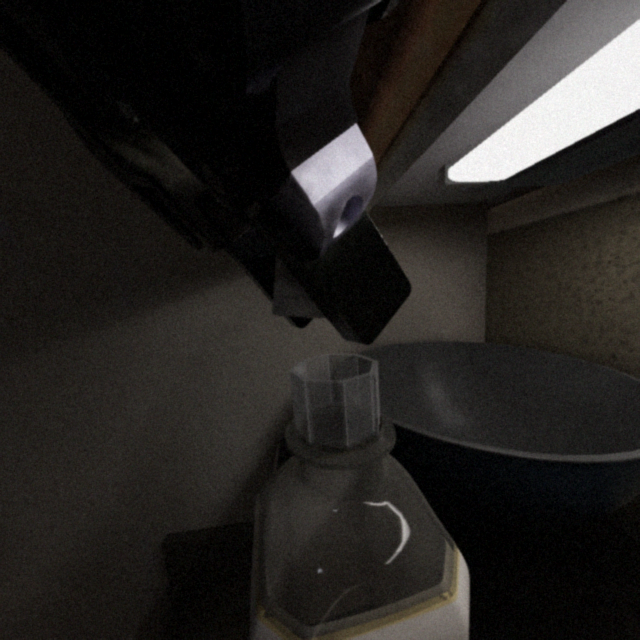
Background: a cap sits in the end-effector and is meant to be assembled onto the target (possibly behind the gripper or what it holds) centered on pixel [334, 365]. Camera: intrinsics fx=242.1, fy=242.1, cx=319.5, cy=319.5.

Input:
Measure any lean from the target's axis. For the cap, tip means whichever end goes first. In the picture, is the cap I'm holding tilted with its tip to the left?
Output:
Yes
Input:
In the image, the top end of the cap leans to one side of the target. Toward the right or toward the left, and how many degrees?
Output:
Toward the right, 5°
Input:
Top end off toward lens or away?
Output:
away
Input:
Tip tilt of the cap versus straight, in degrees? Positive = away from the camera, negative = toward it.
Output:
-4°
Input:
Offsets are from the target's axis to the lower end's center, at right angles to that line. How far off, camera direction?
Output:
5.8 mm too far from the camera.
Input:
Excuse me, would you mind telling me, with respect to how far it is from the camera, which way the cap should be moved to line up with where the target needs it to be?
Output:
Nearer the camera
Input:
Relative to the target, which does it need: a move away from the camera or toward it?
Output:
toward
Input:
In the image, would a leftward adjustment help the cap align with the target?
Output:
No
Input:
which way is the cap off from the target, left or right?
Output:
left
